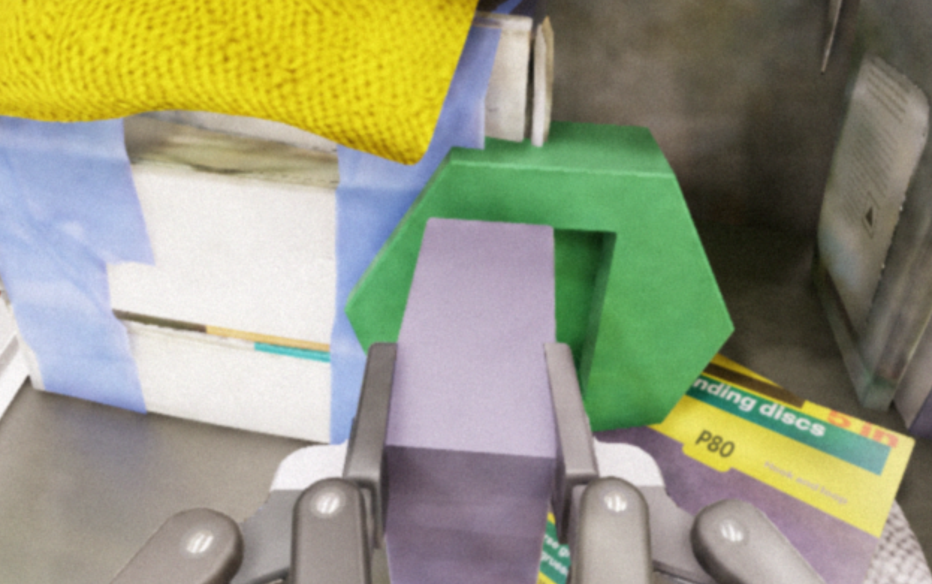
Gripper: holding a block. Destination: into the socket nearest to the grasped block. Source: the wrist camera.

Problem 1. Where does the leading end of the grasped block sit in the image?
(486, 311)
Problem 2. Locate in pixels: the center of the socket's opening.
(542, 321)
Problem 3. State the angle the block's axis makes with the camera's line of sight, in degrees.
46°
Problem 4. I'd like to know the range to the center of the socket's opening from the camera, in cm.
23.7 cm
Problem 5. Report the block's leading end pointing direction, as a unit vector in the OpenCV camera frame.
[0.06, -0.58, 0.81]
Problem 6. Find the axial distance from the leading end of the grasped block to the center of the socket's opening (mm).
18 mm
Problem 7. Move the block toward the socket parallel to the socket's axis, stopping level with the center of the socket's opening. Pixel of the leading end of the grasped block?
(486, 278)
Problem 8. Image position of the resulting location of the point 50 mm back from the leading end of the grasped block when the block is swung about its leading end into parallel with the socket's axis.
(486, 436)
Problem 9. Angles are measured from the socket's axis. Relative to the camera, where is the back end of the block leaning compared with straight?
Away from the camera
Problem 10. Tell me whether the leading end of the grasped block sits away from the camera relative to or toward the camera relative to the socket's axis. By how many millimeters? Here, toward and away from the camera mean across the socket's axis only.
toward, 20 mm
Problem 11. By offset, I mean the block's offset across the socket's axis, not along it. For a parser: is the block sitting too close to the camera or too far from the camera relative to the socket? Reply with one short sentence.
It is too close to the camera.
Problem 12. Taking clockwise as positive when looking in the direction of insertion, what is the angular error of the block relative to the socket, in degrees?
-2°
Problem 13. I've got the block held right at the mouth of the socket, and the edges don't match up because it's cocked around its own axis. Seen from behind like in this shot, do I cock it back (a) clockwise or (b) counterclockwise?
a
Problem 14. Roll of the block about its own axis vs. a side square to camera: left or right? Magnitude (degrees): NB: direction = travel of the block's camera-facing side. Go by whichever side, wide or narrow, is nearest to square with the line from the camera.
left, 3°
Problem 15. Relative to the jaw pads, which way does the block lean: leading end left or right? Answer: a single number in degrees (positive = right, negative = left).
+6
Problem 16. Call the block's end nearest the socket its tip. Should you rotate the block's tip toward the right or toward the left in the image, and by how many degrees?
Toward the left, 5°
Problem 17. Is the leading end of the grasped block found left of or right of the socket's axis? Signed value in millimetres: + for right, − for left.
-19
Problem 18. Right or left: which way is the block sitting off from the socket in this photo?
left
